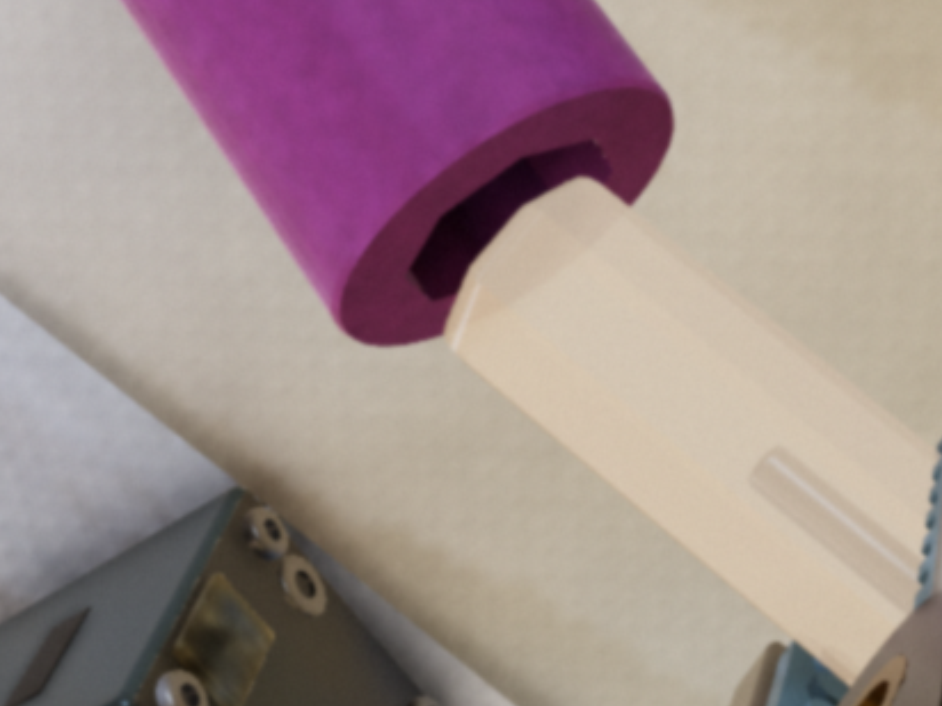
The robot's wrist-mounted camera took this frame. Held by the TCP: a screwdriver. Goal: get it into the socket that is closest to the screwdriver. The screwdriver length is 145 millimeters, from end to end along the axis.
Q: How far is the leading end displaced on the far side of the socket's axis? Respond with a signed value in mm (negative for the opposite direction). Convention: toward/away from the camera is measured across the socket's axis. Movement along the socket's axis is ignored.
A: -10.3

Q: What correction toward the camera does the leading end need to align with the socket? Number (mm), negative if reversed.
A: -10.3

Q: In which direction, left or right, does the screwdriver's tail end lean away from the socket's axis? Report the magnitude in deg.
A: Right, 14 degrees

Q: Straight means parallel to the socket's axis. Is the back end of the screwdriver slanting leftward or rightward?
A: It slants rightward.

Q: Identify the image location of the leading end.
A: (513, 260)

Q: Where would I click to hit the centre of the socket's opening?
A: (511, 221)

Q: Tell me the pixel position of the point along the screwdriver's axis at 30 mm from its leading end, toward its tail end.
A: (856, 540)

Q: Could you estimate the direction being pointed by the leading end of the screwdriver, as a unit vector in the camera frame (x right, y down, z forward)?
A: [-0.75, -0.60, 0.25]

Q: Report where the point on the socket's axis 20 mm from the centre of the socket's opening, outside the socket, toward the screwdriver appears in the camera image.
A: (664, 435)

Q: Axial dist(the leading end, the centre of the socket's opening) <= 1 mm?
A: No

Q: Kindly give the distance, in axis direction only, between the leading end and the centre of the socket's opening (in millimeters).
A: 6.6 mm

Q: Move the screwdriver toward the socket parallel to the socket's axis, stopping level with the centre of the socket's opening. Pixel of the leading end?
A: (461, 187)

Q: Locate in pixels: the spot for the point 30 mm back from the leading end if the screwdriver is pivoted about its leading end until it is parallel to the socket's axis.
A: (769, 619)
